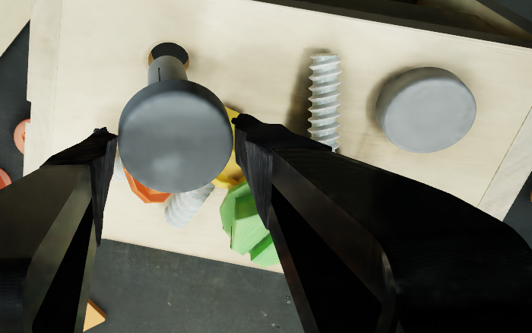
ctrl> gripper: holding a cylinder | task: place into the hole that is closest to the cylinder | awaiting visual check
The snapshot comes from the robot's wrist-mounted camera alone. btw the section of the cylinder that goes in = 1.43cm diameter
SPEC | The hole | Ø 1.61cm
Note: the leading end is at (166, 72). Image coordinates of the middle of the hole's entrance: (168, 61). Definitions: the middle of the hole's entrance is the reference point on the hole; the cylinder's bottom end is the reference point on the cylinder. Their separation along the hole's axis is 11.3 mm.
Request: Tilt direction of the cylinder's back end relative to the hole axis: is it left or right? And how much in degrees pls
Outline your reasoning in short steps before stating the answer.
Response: Leading end at (166, 72)
50 mm back along its center line: (174, 138)
If it were straight, that would be at (152, 142)
The difference has a component of 20.8 px right
At about 3.49 px/mm, that's 20.8 / 3.49 = 6.0 mm
Its back end leans asin(6.0 / 50) = 7° that way, so its leading end points left
So: right, 7°
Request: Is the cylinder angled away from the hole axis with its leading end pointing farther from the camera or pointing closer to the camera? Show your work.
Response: If it were straight, the cylinder would be seen about 24° from end-on
It's seen about 22° from end-on
Its back end leans 24 - 22 = 2° closer to the camera, so its leading end points farther from the camera
So: farther
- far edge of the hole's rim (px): (164, 80)
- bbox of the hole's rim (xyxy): [147, 42, 189, 80]
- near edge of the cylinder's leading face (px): (169, 55)
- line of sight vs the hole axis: 23°
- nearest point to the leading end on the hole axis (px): (166, 73)
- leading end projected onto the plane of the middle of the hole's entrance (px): (168, 61)
